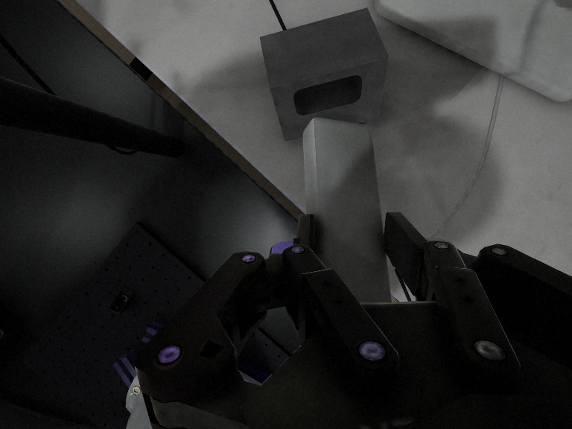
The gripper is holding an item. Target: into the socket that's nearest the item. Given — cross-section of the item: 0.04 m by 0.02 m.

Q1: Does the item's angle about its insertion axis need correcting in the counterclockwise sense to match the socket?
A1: Yes.
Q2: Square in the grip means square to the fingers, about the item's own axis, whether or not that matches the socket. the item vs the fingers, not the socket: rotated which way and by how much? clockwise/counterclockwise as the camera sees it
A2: clockwise, 18°
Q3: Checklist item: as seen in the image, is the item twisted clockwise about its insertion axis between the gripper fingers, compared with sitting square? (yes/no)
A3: Yes
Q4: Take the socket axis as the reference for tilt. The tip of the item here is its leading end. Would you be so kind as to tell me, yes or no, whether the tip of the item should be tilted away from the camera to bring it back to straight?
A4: Yes
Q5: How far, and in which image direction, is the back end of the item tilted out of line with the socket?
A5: 10° to the left
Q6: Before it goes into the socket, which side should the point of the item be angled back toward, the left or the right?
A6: It should be angled back toward the left.
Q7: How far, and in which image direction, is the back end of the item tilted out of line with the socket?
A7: 10° to the left
